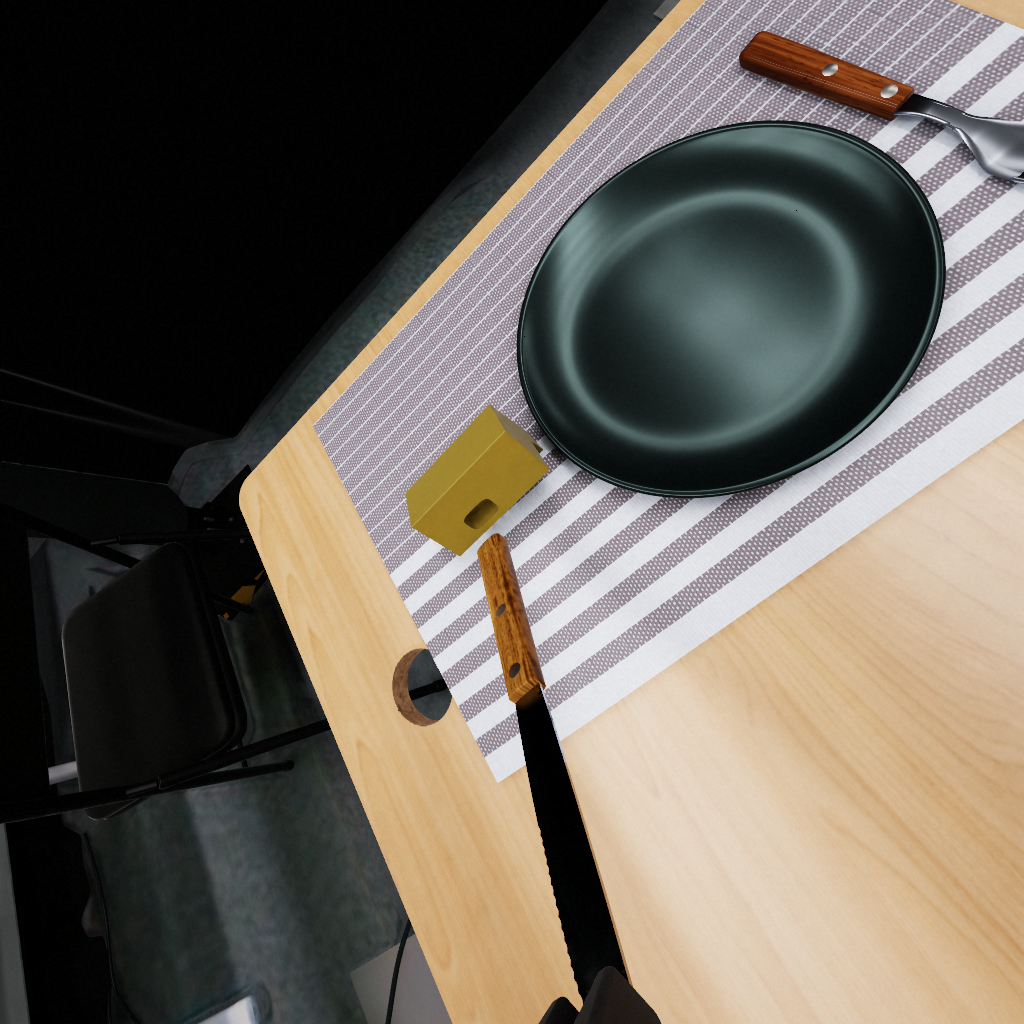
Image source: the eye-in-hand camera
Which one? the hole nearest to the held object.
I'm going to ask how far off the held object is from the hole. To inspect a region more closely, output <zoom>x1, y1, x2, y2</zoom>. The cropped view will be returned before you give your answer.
<zoom>380, 460, 560, 640</zoom>
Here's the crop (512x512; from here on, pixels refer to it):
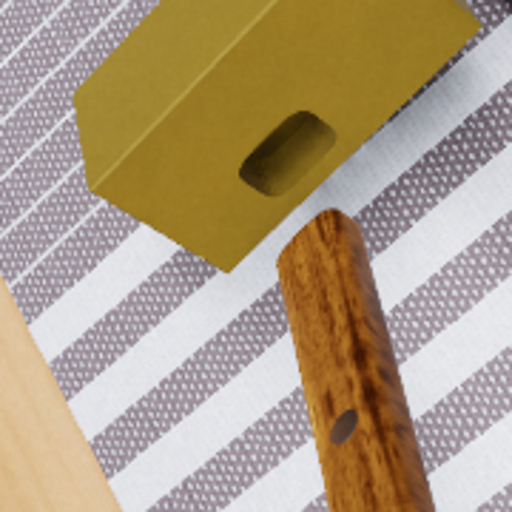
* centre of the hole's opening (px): (287, 154)
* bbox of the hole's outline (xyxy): [239, 111, 336, 196]
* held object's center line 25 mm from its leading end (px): (336, 317)
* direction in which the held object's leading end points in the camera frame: [-0.18, -0.49, 0.86]
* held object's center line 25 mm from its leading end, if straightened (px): (348, 325)
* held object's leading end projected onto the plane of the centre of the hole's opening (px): (295, 181)
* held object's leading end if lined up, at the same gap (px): (309, 210)
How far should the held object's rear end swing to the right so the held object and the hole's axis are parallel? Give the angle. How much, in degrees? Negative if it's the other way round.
3
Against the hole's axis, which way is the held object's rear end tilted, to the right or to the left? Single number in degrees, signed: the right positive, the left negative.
-3
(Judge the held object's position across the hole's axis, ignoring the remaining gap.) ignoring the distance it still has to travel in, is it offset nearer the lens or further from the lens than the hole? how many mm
further from the lens, 6.7 mm
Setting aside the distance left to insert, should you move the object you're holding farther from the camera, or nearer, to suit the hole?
Nearer
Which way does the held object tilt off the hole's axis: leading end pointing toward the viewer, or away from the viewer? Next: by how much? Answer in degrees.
6 deg away
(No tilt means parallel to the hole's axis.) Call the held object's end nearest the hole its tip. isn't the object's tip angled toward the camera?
no
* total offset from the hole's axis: 6.7 mm
